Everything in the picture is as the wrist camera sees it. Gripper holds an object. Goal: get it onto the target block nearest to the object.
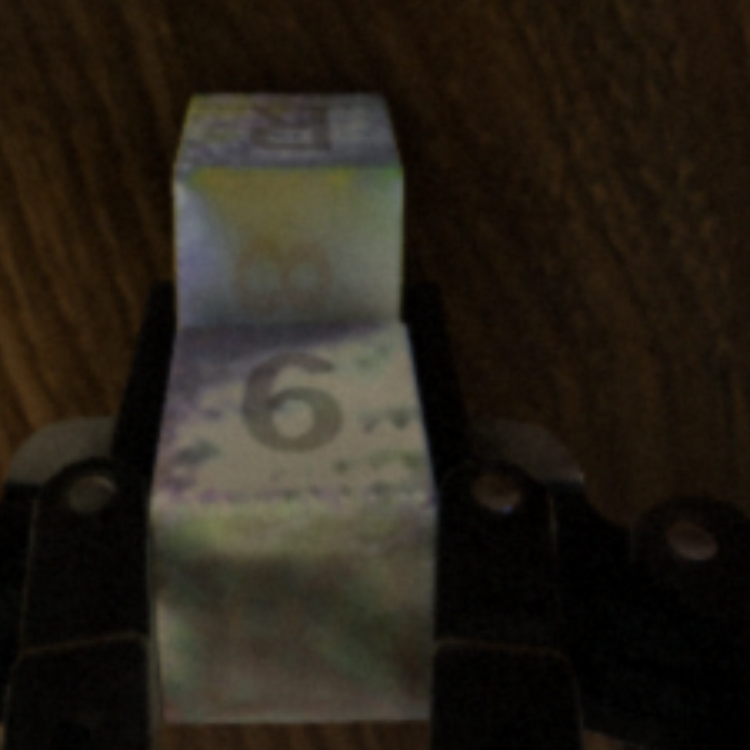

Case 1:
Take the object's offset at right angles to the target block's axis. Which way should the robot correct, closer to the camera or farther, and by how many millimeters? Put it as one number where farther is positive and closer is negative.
-19.3 mm
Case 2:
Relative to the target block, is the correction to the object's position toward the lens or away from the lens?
Toward the lens
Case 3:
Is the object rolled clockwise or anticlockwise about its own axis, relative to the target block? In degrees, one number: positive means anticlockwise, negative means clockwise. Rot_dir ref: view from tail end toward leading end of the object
+0.7
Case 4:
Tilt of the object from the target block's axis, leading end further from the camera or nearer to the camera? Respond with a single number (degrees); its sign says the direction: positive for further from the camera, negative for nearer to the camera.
-3.6
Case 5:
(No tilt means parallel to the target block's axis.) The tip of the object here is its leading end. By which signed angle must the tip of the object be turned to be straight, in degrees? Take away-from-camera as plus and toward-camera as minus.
+3.6°
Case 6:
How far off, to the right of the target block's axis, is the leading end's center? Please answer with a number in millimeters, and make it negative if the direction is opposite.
+0.4
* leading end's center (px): (293,417)
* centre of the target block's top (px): (288,277)
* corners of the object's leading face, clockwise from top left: (176,320), (407,317), (404,509), (186,511)
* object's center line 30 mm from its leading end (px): (295,615)
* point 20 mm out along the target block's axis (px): (289,369)
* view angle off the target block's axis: 29.2 deg
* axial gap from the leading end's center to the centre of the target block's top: 1.5 mm
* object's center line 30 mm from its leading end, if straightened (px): (296,600)
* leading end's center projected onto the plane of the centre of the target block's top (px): (293,409)
